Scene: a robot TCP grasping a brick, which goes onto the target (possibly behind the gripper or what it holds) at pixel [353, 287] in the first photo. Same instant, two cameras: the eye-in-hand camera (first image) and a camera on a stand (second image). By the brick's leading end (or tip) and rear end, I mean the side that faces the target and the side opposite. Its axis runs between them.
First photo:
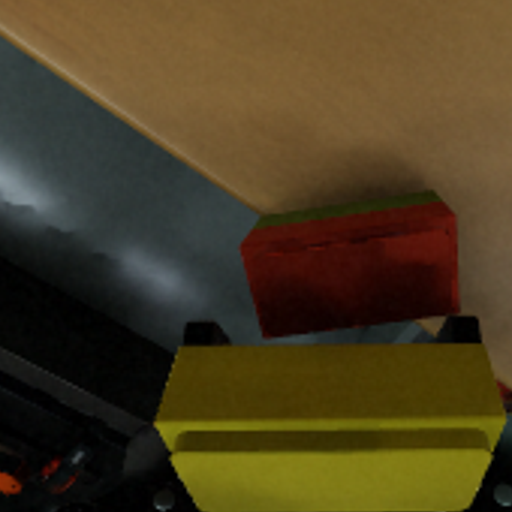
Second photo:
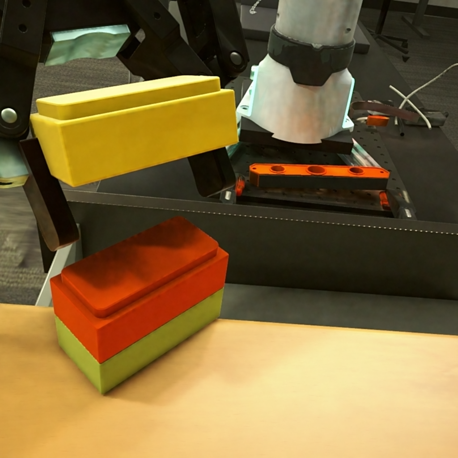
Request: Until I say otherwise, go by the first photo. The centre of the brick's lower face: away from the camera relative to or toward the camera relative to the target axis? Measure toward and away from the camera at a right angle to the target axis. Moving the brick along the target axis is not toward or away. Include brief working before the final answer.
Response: The first photo: leading end at [334, 389], target at [353, 287]
The second photo: leading end at [142, 156], target at [144, 256]
Let g be the gap along the axis, d the offset away from the first photo's camera, and s the offset to the right in the first photo
s ≈ -4.5 mm
In the first photo it looks 23.5 mm out along the axis: 0.36 g + 0.93 d + 0.04 s = 23.5
In the second photo it looks 35.9 mm out along the axis: 0.75 g + 0.58 d - 0.31 s = 35.9
Solving: g = 37.6 mm, d = 10.9 mm
Final answer: Away

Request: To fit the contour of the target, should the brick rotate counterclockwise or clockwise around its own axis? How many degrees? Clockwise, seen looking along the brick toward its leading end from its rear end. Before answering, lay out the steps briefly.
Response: Across its leading end, its midline runs from [197, 390] to [471, 387]
Matched to the target, that would run from [203, 401] to [473, 375]
So it's rolled about 8° clockwise
Final answer: Counterclockwise, 8°

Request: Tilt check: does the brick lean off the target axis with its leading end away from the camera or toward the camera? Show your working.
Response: If it were straight, the brick would be seen about 34° from end-on
It's seen about 53° from end-on
Its rear end leans 53 - 34 = 19° away from the camera, so its leading end points toward the camera
Final answer: Toward

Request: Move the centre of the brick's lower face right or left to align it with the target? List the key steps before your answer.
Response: Leading end at [334, 389], target at [353, 287]
Gap along the axis ≈ 37.6 mm
Pushed straight on, it lands at [338, 319]
Its miss has a component of 14.8 px left
Scale that way ≈ 3.33 px/mm
Offset = 14.8 / 3.33 = 4.4 mm
Final answer: Right

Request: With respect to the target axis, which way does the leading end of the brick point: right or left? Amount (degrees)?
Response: Left, 1°

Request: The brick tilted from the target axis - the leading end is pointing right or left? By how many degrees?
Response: Left, 1°

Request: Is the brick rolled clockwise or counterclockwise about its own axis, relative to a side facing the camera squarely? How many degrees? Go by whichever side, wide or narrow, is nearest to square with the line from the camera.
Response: Counterclockwise, 2°
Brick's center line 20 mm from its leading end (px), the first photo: [333, 468]
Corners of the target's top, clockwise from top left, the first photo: [244, 257], [451, 227], [455, 315], [266, 339]
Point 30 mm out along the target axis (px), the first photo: [354, 333]
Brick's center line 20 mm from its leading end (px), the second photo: [133, 99]
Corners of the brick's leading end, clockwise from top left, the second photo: [40, 170], [192, 133], [239, 143], [72, 187]
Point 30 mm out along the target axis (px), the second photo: [145, 192]
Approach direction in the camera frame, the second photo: [-0.12, 0.79, 0.61]
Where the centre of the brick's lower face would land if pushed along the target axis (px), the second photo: [141, 237]

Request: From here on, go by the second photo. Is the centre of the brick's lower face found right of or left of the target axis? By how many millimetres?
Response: Left, 1.2 mm

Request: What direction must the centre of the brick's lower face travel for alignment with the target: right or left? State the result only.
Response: Right

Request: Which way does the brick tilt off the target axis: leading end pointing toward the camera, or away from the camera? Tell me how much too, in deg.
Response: Toward, 17°

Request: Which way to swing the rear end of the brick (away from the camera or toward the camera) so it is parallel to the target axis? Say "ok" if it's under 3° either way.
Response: Toward
